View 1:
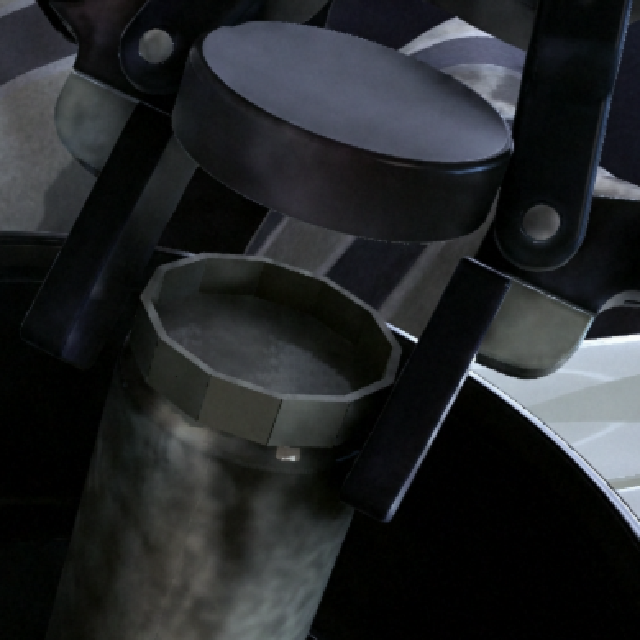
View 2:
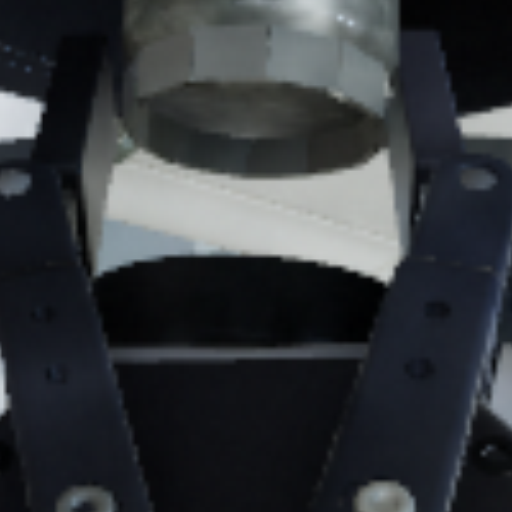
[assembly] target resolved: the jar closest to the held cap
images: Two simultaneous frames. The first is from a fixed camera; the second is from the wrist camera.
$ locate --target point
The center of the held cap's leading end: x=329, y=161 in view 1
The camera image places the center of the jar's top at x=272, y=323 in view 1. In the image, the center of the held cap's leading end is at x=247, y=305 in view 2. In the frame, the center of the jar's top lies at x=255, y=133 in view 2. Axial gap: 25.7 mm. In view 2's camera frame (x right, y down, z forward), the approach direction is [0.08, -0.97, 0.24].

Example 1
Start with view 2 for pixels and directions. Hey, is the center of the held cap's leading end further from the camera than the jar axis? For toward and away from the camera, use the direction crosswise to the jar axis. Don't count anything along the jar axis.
no
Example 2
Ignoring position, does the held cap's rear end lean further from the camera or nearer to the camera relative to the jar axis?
nearer
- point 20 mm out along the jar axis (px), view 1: x=311, y=201
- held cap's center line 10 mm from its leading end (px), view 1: x=352, y=94
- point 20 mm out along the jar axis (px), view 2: x=248, y=268
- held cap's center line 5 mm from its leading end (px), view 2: x=246, y=341
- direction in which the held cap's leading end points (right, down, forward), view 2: [0.07, -0.96, 0.28]
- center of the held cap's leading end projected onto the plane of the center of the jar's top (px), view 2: x=257, y=129
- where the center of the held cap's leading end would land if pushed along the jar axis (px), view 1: x=278, y=319
